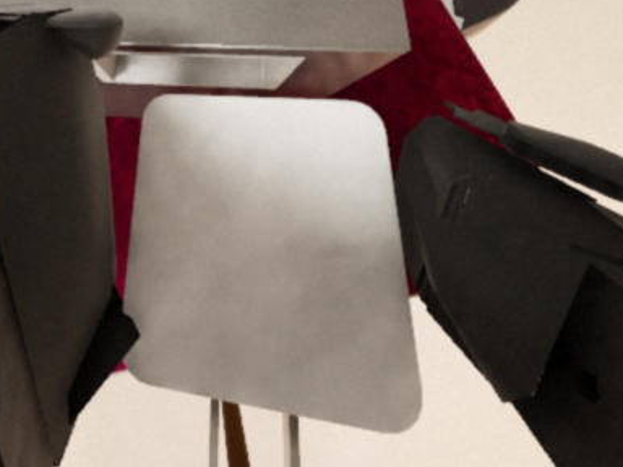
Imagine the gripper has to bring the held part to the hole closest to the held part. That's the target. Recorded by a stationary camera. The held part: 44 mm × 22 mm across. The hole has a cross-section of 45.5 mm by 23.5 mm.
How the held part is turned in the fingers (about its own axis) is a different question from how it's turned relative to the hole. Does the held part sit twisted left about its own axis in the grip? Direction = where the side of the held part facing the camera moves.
Yes

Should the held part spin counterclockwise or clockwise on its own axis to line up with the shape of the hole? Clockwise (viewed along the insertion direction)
Clockwise

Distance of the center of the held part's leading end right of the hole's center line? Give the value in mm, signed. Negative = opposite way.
15.9

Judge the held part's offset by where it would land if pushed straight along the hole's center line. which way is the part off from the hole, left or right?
right

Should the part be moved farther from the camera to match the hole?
Yes

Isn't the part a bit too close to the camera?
Yes

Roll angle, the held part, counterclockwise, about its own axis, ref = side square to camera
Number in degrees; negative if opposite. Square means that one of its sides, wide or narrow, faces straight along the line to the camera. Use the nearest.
-6

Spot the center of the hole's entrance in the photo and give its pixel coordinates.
[184, 72]

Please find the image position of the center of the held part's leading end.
[249, 108]

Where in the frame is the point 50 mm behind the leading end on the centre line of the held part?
[251, 387]

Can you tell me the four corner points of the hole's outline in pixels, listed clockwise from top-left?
[86, 53], [286, 59], [263, 87], [113, 81]

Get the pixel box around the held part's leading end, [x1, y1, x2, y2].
[152, 92, 371, 121]

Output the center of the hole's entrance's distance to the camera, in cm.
8.0 cm

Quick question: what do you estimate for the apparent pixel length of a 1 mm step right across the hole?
3.8

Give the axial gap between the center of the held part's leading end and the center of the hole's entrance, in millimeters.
10.5 mm

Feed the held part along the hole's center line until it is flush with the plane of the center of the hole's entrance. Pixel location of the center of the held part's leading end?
[249, 64]

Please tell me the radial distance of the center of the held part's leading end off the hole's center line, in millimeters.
17.4 mm
